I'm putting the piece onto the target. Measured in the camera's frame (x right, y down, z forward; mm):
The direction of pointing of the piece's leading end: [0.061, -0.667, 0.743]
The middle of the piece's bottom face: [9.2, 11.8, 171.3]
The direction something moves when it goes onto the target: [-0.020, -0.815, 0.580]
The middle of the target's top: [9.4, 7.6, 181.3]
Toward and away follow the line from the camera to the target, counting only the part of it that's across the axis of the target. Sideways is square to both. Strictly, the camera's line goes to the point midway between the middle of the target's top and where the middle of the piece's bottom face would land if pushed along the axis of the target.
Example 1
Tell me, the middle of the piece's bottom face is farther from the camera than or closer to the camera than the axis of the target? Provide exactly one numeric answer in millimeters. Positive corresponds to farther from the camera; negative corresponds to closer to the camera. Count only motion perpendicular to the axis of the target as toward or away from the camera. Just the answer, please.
-5.7

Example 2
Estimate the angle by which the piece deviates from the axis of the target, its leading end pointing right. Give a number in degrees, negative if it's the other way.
+4

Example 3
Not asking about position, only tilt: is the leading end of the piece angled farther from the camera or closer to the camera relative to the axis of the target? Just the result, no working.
Farther
